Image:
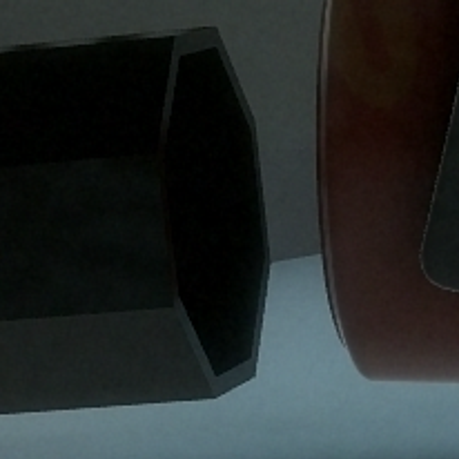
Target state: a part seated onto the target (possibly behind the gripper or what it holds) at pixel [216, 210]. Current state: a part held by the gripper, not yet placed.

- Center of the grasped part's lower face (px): (344, 153)
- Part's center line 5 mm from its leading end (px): (415, 152)
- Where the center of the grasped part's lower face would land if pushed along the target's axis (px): (219, 164)
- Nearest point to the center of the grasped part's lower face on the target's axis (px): (342, 199)

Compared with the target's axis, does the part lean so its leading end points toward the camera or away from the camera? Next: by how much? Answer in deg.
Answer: 6.6 deg toward

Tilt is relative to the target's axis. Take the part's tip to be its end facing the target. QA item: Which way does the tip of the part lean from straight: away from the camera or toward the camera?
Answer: The tip leans 6.6° toward the camera.

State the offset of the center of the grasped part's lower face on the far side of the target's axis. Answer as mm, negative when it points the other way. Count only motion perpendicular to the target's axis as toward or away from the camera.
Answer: +2

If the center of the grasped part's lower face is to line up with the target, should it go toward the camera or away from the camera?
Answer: Toward
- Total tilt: 7.8 deg
